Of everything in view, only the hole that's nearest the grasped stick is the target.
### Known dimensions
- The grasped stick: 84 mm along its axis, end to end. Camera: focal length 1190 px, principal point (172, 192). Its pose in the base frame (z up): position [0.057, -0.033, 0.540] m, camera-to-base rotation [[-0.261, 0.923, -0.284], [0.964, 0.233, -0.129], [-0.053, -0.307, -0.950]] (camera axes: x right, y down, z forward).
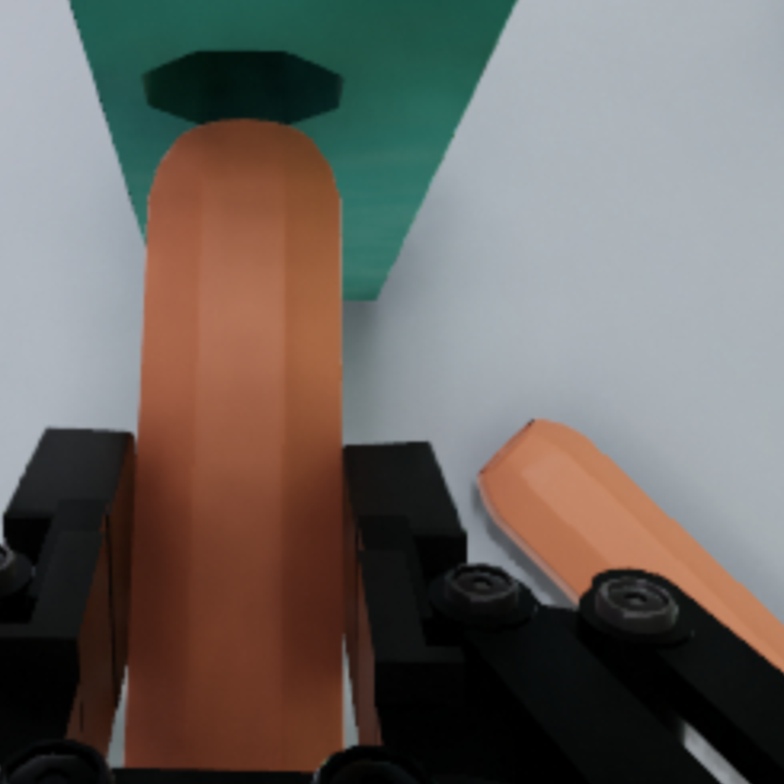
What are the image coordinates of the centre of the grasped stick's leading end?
(245, 142)
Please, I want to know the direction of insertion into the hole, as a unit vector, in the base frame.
[-0.97, -0.22, 0.00]
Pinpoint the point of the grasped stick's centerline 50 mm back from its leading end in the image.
(235, 669)
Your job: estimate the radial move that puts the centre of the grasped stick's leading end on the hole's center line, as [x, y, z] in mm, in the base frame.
[0.1, -0.4, 2.7]
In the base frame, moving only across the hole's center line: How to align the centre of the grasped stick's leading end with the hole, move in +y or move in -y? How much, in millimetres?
0 mm
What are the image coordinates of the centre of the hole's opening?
(242, 91)
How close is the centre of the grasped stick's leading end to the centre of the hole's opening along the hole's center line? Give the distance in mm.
4 mm
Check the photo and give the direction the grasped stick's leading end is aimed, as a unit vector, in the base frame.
[-0.97, -0.23, 0.01]
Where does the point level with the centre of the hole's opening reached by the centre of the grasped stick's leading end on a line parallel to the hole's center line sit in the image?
(246, 102)
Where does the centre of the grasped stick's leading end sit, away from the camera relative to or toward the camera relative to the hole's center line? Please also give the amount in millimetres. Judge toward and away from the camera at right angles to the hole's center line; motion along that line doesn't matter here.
away, 3 mm
